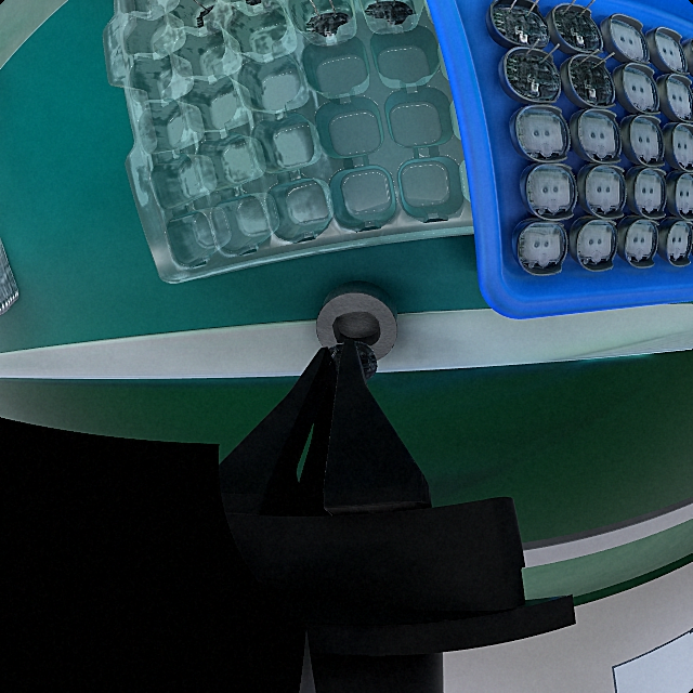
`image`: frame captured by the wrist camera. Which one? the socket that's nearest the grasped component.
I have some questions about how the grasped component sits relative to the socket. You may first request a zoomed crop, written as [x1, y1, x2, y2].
[270, 280, 420, 430]
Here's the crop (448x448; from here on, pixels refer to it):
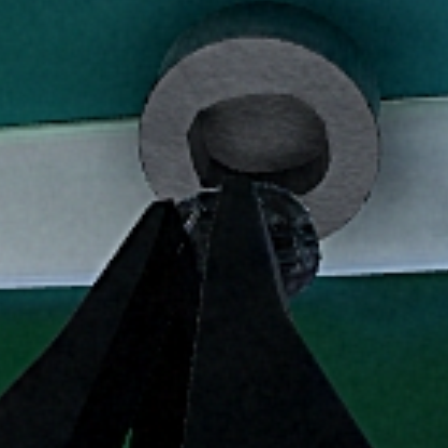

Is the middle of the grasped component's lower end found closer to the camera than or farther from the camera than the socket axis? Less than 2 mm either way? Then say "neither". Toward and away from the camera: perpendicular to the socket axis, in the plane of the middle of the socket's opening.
Closer

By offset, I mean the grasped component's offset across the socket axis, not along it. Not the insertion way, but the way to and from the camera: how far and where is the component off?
3.5 mm too close to the camera

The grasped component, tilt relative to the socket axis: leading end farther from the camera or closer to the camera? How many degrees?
Farther, 7°

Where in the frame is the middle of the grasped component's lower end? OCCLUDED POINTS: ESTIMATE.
(238, 249)

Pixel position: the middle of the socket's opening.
(258, 150)

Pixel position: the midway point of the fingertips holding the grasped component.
(210, 220)

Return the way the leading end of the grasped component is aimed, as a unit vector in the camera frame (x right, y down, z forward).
[0.10, -0.40, 0.91]

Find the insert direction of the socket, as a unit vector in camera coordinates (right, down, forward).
[0.12, -0.51, 0.85]

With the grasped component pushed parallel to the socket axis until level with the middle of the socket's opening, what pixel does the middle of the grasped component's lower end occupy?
(262, 134)

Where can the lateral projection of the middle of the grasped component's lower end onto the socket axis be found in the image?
(233, 267)
